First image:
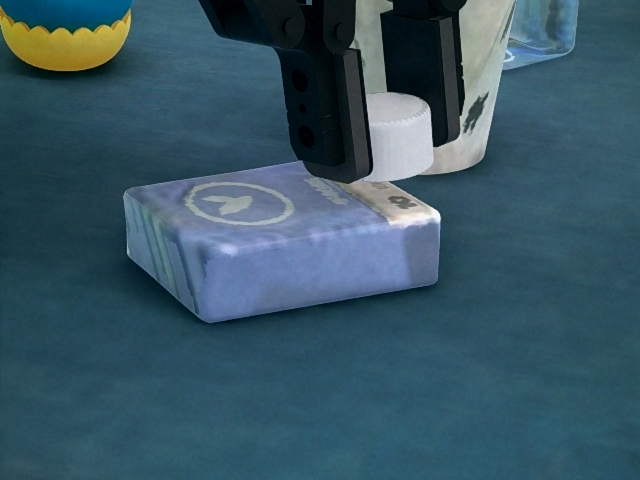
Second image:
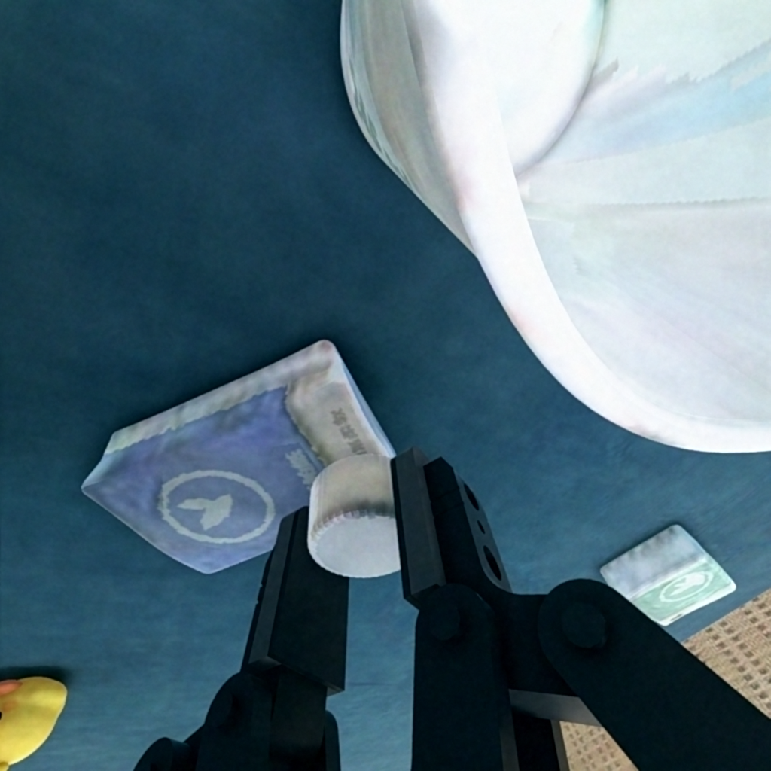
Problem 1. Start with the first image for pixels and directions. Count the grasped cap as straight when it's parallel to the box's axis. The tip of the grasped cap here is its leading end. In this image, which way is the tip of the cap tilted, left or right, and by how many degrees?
Right, 6 degrees

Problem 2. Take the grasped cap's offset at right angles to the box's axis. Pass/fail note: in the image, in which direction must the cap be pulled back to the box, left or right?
Left

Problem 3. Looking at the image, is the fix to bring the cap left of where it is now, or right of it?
The fix is to bring it left.

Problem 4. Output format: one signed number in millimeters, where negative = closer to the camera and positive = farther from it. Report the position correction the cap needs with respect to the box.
-10
